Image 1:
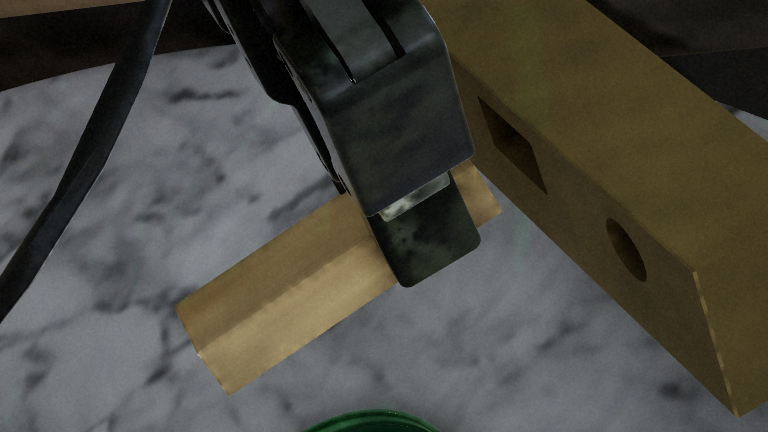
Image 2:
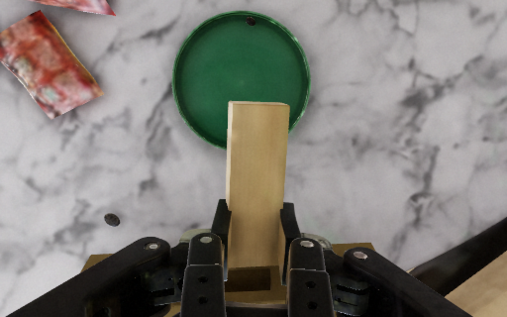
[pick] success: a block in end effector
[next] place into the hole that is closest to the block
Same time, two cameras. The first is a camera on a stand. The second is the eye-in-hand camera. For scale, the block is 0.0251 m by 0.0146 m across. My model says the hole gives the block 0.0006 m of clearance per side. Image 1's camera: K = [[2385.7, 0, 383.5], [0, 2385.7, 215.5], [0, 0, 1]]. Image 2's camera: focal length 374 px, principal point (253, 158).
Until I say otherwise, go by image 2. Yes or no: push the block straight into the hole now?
No. Tilt the block's rear end 5° left and 9° closer to the camera, pivoting on its leading end. Turn it 9° clockwise, as seen from its rear end. Shift the block 3.5 mm left and 2.4 mm closer to the camera. Then push it straight in.

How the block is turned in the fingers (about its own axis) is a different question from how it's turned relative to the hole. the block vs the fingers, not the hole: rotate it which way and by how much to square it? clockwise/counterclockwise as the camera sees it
clockwise, 11°

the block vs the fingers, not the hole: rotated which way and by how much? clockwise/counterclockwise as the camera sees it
counterclockwise, 11°
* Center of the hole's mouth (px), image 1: (512, 145)
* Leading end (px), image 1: (471, 167)
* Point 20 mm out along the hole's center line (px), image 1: (438, 186)
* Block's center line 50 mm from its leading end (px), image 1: (292, 288)
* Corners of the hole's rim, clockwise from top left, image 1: (476, 94), (530, 143), (548, 196), (494, 146)
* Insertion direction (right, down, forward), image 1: [0.85, -0.49, 0.19]
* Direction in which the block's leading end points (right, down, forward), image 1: [0.83, -0.56, 0.02]
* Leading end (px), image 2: (250, 259)
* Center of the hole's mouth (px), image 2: (244, 280)
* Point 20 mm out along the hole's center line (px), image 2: (242, 245)
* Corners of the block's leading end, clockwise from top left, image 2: (223, 253), (272, 251), (279, 265), (226, 268)
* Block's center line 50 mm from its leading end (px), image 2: (255, 159)
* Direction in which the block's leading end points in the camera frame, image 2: [-0.05, 0.97, 0.22]
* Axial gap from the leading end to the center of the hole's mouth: 10.1 mm
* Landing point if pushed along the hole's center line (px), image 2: (251, 276)
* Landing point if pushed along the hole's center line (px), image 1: (508, 146)
